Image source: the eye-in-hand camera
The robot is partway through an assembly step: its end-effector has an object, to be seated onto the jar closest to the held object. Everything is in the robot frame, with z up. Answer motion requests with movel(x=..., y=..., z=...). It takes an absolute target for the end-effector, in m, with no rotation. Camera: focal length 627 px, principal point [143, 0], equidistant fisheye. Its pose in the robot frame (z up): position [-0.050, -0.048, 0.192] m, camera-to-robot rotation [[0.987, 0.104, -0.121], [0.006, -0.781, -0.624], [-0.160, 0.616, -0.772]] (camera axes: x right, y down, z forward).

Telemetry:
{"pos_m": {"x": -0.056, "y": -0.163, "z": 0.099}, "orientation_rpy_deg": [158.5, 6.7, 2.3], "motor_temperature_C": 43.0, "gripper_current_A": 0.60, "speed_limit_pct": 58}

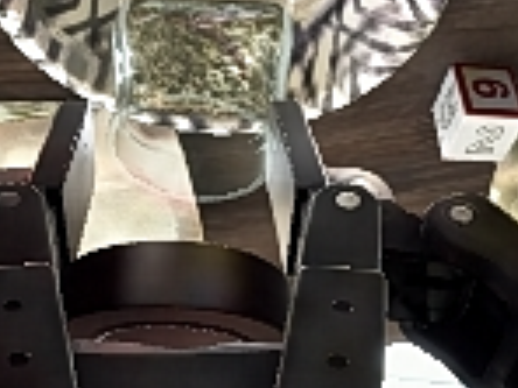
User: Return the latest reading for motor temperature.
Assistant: 43.0 C
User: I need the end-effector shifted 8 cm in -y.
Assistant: movel(x=-0.056, y=-0.243, z=0.099)
